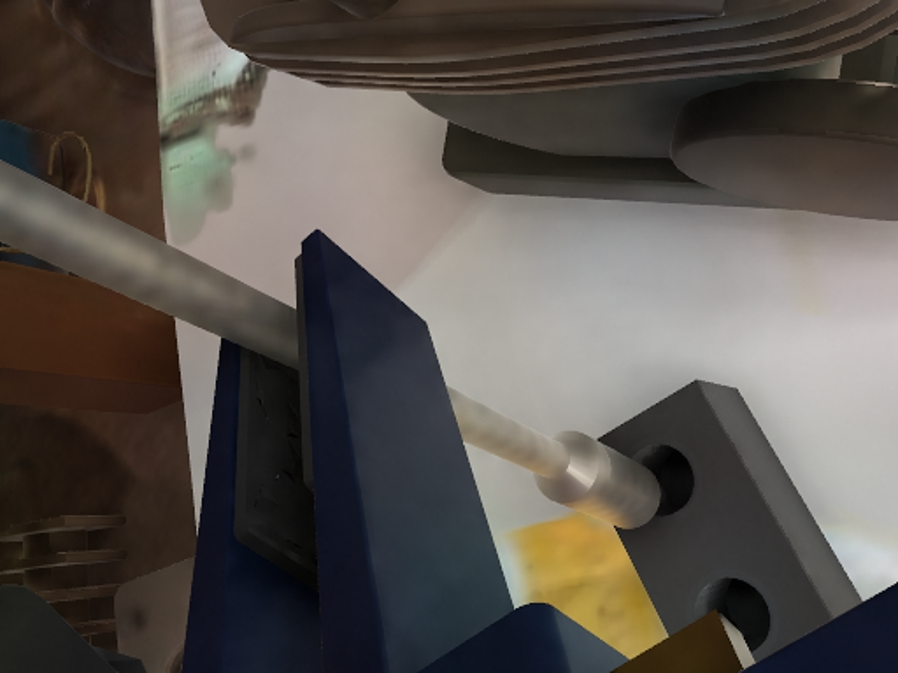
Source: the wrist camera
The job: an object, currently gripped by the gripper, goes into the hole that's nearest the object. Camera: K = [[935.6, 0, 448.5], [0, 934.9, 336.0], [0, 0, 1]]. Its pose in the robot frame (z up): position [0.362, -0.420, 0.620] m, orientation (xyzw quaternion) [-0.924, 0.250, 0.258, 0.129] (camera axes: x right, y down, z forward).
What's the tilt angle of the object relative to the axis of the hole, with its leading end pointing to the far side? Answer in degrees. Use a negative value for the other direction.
-1

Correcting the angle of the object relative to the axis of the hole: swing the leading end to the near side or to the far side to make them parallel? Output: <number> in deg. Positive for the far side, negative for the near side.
1

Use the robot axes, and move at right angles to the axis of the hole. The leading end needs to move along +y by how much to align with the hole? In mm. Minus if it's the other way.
0.6

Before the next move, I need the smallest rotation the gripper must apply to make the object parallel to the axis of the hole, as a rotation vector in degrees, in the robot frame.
[11, -4, 0]

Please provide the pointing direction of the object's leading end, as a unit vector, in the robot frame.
[-0.07, -0.20, -0.98]

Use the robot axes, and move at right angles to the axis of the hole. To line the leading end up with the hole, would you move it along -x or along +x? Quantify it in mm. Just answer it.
+x, 7.5 mm

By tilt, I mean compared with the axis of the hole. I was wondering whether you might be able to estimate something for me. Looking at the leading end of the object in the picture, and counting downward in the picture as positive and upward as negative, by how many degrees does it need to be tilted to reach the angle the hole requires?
-12°

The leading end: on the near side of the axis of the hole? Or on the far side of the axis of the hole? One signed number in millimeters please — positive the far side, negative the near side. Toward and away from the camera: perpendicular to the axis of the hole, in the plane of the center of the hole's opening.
6.6

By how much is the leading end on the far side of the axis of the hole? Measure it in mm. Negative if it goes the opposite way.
6.6

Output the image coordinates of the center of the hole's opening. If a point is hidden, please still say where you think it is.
[658, 480]

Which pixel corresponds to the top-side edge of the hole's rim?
[655, 443]

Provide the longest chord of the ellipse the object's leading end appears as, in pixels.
66 px

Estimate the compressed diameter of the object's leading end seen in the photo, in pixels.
61 px

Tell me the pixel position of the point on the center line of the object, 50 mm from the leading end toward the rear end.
[534, 453]

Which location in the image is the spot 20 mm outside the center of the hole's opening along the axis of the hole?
[628, 481]

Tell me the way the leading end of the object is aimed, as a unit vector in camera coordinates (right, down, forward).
[0.56, 0.31, 0.77]

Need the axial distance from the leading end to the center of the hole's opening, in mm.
4.0 mm

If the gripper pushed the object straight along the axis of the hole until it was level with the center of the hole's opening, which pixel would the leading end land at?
[635, 495]
